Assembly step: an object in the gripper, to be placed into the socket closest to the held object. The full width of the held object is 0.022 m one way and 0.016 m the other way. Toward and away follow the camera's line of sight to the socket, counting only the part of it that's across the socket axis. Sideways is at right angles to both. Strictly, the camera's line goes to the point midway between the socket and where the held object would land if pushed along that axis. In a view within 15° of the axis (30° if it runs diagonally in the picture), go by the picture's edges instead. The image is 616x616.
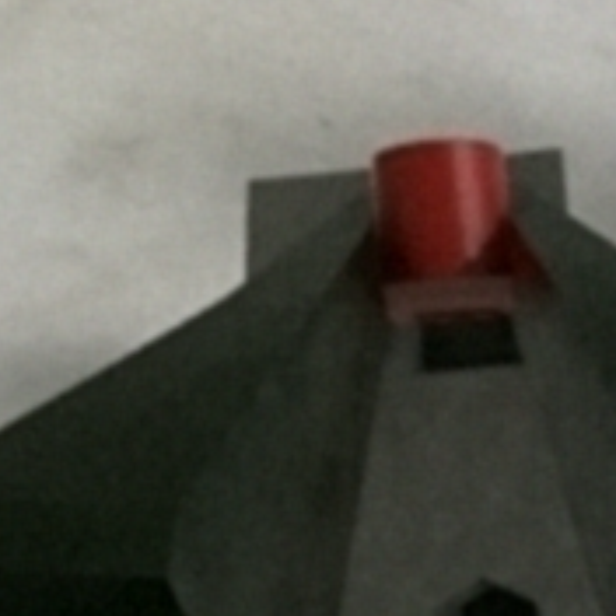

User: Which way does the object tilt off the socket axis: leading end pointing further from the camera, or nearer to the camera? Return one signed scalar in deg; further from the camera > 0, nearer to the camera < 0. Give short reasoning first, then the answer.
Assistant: Leading end at [454, 272]
50 mm back along its center line: [442, 220]
If it were straight, that would be at [389, 156]
The difference has a component of 78.2 px nearer to the camera
At about 7.52 px/mm, that's 78.2 / 7.52 = 10.4 mm
Its tail end leans asin(10.4 / 50) = 12° that way, so its leading end points further from the camera
Answer: 12

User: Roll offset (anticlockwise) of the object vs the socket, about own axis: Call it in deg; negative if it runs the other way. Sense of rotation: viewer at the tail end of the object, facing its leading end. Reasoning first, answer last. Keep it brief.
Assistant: Across its leading end, its midline runs from [417, 275] to [491, 269]
Matched to the socket, that would run from [417, 275] to [491, 269]
So it's rolled about 0°
Answer: 0

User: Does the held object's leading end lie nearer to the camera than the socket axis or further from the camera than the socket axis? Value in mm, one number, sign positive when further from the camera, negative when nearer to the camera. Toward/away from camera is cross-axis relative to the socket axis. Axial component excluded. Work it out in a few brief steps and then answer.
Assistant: Leading end at [454, 272], socket at [463, 315]
Gap along the axis ≈ 5.4 mm
Pushed straight in, it lands at [459, 281]
Its miss has a component of 30.7 px further from the camera
Scale that way ≈ 5.63 px/mm
Offset = 30.7 / 5.63 = 5.5 mm
Answer: 5.5

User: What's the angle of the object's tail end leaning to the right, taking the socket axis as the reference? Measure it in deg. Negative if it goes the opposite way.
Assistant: 2

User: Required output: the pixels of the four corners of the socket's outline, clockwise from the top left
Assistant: [388, 268], [532, 254], [542, 362], [392, 375]

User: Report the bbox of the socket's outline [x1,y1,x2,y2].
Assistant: [388, 254, 542, 375]
